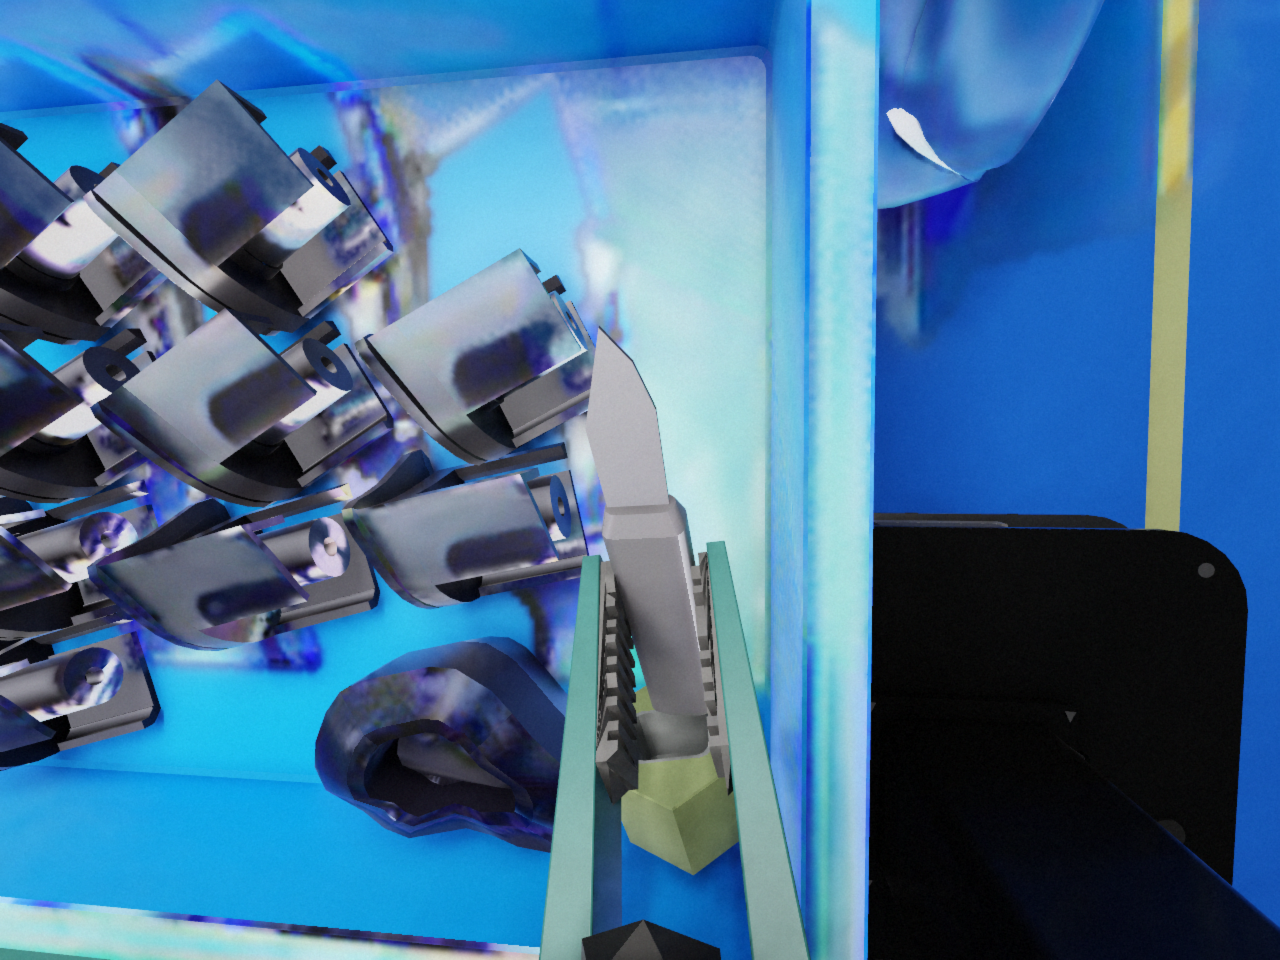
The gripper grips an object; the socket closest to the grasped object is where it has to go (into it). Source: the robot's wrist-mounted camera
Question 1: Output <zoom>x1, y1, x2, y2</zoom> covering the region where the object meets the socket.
<zoom>510, 430, 870, 790</zoom>
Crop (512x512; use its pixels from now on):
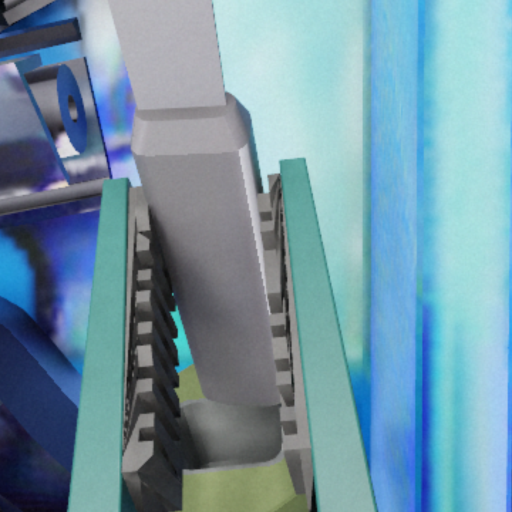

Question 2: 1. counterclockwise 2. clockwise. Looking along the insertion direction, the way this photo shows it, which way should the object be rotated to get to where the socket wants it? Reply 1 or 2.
1

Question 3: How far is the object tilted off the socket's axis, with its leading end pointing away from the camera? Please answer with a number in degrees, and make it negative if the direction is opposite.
5

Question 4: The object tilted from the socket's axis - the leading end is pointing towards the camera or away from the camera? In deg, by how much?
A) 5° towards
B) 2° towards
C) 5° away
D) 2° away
C

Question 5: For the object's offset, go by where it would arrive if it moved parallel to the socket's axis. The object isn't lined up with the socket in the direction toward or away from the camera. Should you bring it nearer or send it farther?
Nearer

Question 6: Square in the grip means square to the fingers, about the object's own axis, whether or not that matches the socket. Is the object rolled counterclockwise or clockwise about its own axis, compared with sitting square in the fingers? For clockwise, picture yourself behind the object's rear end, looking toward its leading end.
clockwise
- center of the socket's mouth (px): (226, 431)
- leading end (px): (250, 387)
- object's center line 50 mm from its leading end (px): (212, 222)
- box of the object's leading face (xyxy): [211, 366, 289, 408]
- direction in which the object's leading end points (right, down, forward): [0.17, 0.77, 0.62]
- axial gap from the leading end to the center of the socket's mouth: 4.1 mm
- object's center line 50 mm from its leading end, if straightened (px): (203, 204)
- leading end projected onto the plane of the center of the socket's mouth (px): (253, 399)
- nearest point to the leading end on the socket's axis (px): (223, 419)
